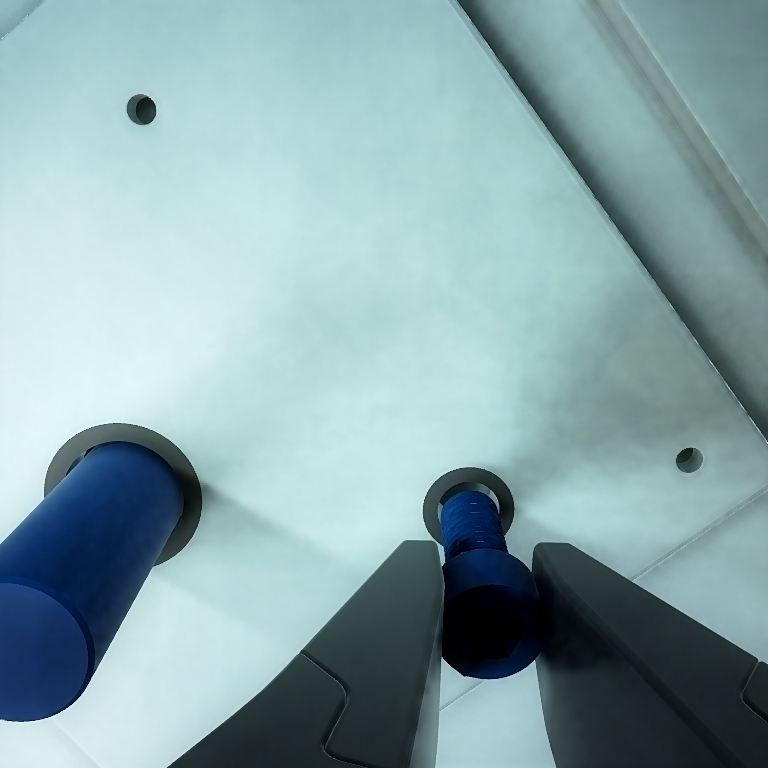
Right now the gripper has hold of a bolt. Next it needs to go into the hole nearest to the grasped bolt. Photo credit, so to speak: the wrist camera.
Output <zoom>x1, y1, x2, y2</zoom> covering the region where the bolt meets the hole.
<zoom>340, 420, 580, 660</zoom>
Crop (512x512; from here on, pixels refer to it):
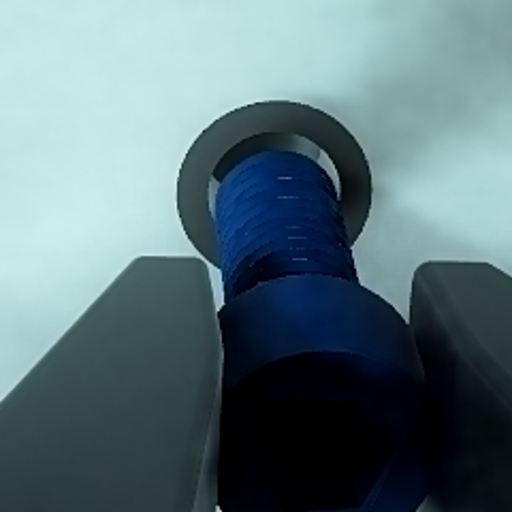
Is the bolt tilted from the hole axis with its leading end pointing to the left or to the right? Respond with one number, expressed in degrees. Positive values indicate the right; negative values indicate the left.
2
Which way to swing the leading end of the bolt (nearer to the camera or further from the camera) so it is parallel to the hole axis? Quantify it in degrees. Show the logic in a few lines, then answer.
Leading end at [274, 201]
20 mm back along its center line: [305, 367]
If it were straight, that would be at [309, 342]
The difference has a component of 24.5 px further from the camera
At about 16.27 px/mm, that's 24.5 / 16.27 = 1.5 mm
Its rear end leans asin(1.5 / 20) = 4° that way, so its leading end points nearer to the camera
So: further, 4 degrees
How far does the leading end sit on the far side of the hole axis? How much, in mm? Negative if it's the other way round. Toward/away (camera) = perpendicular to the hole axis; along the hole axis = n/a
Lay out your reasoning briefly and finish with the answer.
Leading end at [274, 201], hole at [274, 193]
Gap along the axis ≈ 1.7 mm
Pushed straight in, it lands at [272, 191]
Its miss has a component of 2.8 px nearer to the camera
Scale that way ≈ 13.92 px/mm
Offset = 2.8 / 13.92 = 0.2 mm
So: -0.2
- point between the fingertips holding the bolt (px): [280, 348]
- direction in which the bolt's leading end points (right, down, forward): [0.00, -0.33, 0.94]
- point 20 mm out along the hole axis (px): [308, 330]
